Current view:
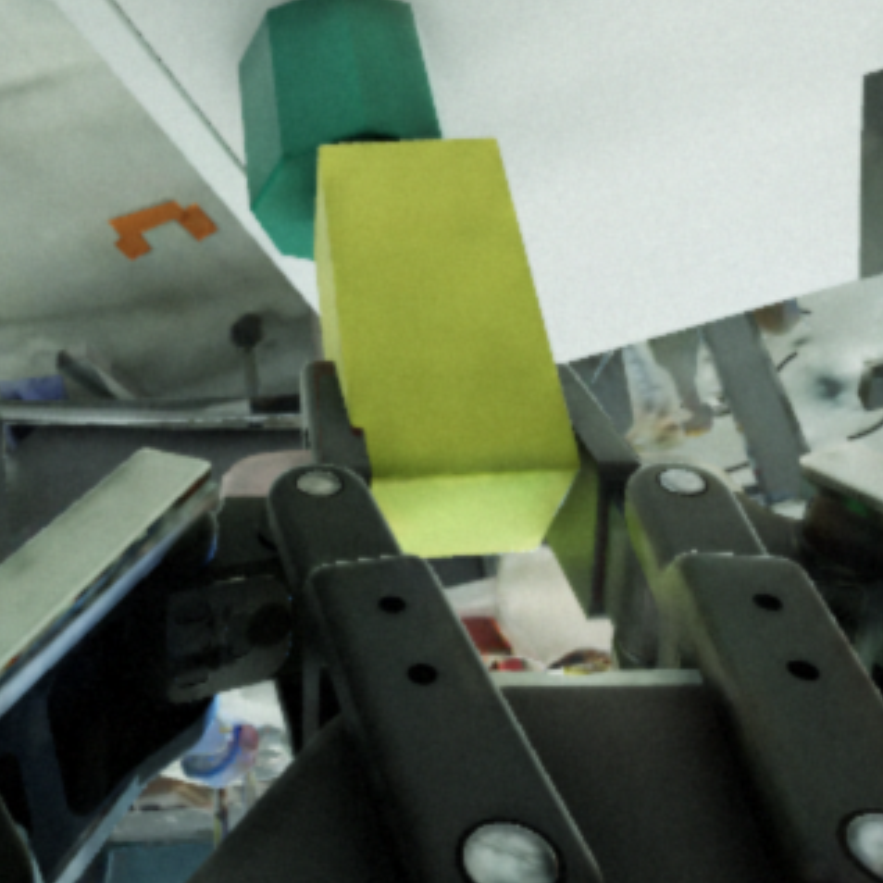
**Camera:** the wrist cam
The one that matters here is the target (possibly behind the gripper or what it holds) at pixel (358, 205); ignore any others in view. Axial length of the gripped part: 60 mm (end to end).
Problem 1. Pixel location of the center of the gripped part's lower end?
(399, 196)
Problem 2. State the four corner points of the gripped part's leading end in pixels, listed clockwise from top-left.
(318, 142), (497, 134), (471, 243), (312, 251)
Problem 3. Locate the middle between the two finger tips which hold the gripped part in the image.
(428, 421)
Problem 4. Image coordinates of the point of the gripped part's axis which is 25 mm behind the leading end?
(420, 314)
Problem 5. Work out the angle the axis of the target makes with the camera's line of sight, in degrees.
51°
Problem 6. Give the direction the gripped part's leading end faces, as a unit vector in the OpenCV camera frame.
[-0.05, -0.79, 0.61]
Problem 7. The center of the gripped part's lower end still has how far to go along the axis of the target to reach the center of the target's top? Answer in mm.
4.1 mm
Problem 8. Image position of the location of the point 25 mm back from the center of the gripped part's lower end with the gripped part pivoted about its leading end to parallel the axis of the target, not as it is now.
(422, 314)
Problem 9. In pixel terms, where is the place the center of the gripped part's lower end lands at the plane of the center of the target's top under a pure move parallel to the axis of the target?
(396, 178)
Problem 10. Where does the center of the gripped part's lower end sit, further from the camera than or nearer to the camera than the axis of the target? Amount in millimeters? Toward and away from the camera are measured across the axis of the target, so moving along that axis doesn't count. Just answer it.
Nearer, 5.7 mm
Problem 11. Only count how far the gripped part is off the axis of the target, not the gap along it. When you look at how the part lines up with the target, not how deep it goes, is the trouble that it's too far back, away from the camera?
No
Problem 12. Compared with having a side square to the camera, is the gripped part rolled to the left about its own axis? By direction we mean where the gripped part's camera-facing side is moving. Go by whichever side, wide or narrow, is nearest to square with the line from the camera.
No
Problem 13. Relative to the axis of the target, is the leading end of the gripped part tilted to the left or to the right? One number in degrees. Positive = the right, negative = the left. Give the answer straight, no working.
1
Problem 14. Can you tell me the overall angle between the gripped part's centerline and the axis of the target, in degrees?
1°
